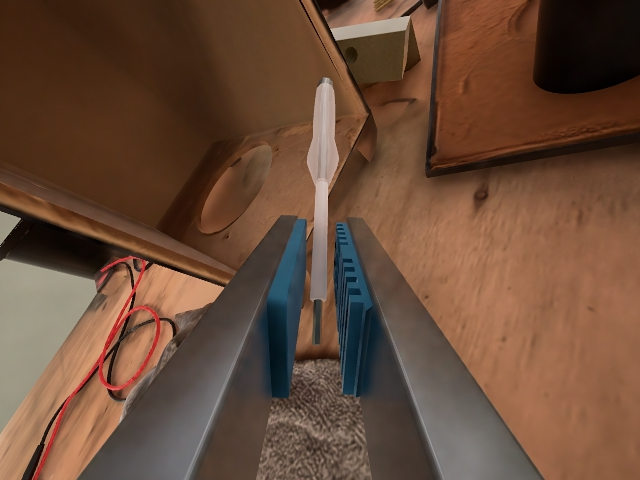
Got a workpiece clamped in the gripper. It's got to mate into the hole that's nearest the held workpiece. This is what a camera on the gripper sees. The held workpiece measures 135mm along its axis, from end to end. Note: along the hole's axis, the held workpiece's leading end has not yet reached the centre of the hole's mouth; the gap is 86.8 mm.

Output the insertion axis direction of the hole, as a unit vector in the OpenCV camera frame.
[0.29, -0.76, 0.58]

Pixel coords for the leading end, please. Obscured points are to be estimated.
(325, 85)

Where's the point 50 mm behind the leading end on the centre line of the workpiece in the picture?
(323, 141)

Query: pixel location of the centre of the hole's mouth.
(350, 55)

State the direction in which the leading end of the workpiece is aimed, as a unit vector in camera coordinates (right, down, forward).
[0.03, -0.85, 0.53]

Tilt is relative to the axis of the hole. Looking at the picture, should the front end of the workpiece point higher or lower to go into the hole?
lower

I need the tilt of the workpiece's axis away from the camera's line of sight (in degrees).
25°

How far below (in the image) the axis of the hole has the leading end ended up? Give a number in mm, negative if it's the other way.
-9

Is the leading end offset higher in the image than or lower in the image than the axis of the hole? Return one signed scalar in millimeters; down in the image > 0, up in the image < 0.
-9
